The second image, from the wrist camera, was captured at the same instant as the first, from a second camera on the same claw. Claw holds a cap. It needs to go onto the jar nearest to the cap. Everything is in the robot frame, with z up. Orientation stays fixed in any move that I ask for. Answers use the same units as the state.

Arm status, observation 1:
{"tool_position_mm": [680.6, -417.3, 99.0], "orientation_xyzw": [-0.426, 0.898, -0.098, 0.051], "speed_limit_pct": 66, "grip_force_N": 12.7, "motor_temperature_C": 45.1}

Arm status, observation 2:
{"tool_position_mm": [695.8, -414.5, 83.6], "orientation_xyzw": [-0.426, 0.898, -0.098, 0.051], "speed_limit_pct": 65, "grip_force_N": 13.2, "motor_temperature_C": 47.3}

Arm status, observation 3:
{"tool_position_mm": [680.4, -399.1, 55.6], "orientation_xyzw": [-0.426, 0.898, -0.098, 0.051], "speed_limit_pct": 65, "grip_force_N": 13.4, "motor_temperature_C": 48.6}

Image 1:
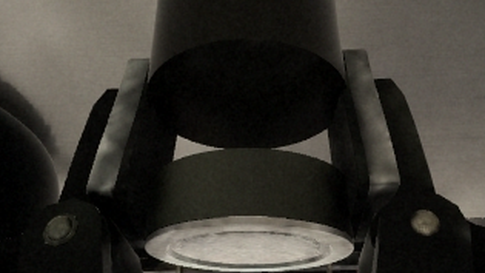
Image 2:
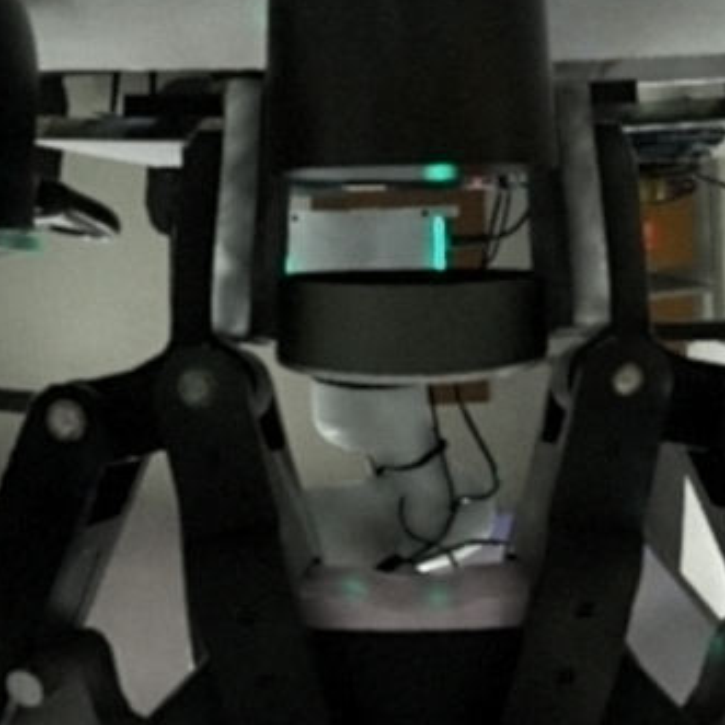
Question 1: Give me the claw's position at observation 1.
[680.6, -417.3, 99.0]

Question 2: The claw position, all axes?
[680.4, -399.1, 55.6]
